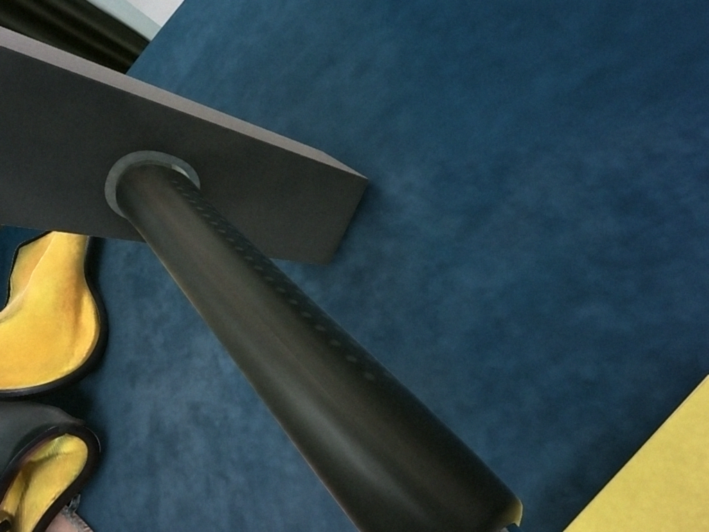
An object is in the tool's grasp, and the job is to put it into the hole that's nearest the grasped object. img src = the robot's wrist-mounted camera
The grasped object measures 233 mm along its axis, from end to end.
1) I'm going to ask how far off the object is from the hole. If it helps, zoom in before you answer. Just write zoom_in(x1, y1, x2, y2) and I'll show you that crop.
zoom_in(50, 40, 390, 380)
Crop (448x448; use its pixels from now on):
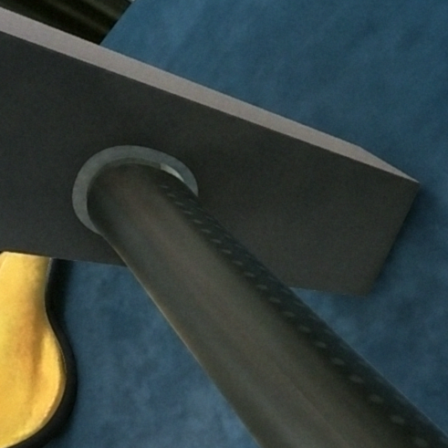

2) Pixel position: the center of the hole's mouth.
[139, 196]

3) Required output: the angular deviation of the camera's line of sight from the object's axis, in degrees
26.9°

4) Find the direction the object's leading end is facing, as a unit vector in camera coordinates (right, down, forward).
[-0.60, -0.46, 0.65]

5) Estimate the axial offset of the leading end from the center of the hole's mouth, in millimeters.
8.0 mm

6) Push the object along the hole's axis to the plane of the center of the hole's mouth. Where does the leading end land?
[125, 187]

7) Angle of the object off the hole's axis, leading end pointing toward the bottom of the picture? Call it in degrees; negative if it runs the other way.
3.2

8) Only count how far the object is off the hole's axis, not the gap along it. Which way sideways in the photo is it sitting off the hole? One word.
left

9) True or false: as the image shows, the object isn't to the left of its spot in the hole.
False

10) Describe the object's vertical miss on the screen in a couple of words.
Too far up

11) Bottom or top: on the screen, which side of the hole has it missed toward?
top

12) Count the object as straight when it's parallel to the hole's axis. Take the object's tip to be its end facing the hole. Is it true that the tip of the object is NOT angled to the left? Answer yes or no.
yes

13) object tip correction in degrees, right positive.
-1.9
